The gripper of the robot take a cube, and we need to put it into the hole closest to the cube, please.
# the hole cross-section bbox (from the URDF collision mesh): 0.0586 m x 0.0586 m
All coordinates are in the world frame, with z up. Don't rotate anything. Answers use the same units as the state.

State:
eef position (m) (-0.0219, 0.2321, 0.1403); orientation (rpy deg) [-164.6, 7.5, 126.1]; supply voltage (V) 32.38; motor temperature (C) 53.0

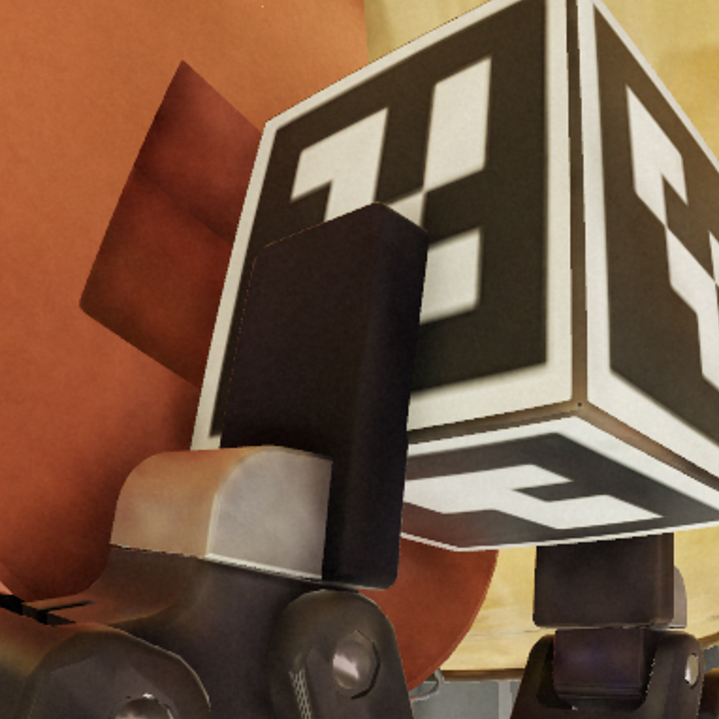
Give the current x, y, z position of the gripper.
(-0.0219, 0.2321, 0.1403)
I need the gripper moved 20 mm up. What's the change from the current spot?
(0.0000, 0.0000, 0.0200)
